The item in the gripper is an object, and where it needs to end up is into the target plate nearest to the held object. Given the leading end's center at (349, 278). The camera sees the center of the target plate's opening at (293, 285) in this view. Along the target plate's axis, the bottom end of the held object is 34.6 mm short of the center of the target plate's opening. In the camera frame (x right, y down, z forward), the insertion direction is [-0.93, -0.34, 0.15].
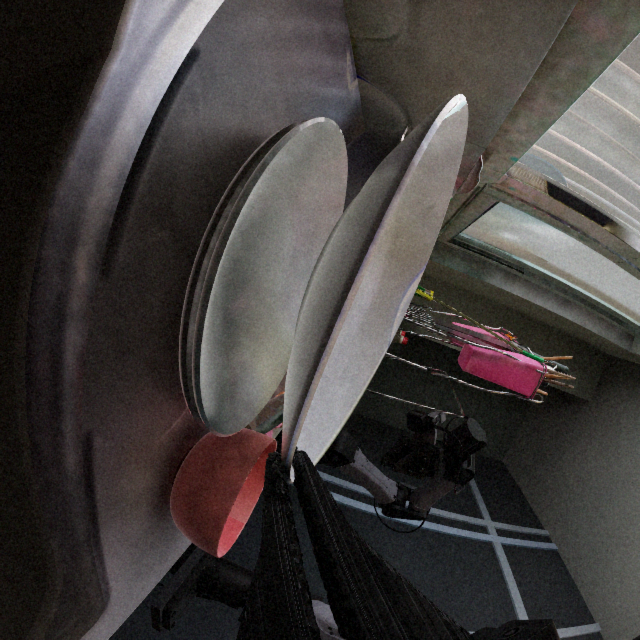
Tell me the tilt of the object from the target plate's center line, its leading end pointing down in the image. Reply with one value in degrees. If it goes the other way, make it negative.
-5
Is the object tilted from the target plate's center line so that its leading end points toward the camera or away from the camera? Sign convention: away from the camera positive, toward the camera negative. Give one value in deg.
+8
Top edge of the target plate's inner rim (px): (342, 149)
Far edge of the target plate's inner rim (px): (320, 290)
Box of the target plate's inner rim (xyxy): [203, 129, 344, 429]
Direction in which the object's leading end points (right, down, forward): [-0.86, -0.43, 0.28]
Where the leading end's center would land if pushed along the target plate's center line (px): (289, 258)
